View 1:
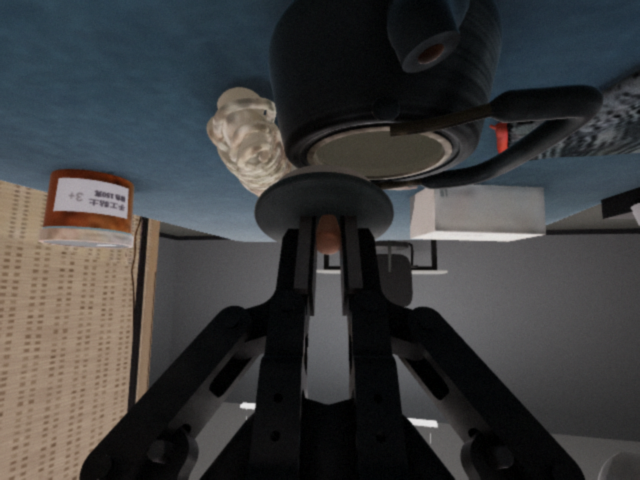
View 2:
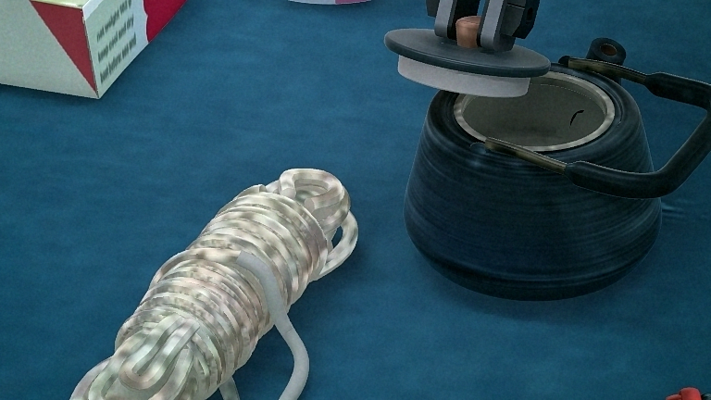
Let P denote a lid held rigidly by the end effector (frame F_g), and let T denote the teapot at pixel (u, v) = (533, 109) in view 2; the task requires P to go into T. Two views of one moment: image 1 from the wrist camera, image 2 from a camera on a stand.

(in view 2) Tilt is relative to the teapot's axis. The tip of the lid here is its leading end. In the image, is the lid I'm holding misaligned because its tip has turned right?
No
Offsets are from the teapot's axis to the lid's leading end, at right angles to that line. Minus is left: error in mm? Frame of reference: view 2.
-26.5 mm
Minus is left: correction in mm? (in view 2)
26.5 mm
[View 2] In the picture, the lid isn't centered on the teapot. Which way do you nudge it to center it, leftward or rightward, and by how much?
Rightward, 26.5 mm
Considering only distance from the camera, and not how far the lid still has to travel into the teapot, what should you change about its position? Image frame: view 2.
Move it farther from the camera
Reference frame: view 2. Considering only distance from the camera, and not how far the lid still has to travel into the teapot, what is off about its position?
It is too close to the camera
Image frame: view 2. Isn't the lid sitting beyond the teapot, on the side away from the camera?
No
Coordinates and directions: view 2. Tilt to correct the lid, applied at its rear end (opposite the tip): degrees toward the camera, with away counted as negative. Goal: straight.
19.1°
